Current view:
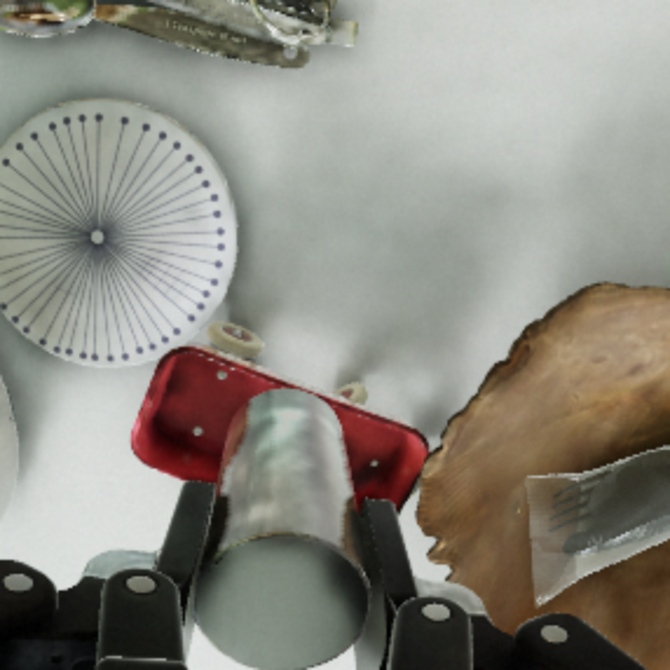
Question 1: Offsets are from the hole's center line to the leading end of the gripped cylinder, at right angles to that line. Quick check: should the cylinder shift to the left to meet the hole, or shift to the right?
It should shift to the left.
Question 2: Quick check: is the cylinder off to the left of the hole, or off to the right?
It's off to the right.
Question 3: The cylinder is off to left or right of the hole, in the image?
Right
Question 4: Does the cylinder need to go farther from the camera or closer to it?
Farther from the camera, by 22.0 mm.
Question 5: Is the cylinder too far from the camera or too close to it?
Too close to the camera, by 22.0 mm.
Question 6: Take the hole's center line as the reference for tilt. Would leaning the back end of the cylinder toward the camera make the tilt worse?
Yes
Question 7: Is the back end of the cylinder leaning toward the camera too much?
Yes
